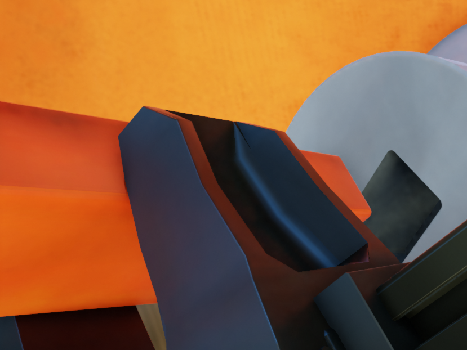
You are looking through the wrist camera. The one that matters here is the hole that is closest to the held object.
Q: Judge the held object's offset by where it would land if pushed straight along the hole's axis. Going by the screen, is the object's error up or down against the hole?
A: The error is up on the screen.
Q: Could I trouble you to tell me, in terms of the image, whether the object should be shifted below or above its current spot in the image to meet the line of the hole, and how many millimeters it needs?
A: Below, 1.8 mm
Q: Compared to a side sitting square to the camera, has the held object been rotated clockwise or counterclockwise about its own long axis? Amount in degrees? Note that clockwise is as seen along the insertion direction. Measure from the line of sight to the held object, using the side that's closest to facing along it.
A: Counterclockwise, 35.9°
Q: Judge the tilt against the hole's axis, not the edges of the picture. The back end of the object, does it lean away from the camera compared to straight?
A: No
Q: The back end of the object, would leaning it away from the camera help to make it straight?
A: Yes
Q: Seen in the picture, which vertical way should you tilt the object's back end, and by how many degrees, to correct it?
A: Down, 1.8°
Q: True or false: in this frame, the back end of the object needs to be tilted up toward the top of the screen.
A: False
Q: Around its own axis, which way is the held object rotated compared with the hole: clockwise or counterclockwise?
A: Clockwise
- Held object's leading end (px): (309, 226)
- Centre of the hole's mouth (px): (377, 232)
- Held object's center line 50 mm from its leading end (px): (100, 219)
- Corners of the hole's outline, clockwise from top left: (390, 147), (444, 203), (364, 316), (320, 256)
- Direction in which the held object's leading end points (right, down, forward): [0.64, 0.11, 0.76]
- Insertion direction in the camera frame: [0.75, 0.06, 0.65]
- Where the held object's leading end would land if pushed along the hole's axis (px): (379, 224)
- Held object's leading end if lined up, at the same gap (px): (307, 234)
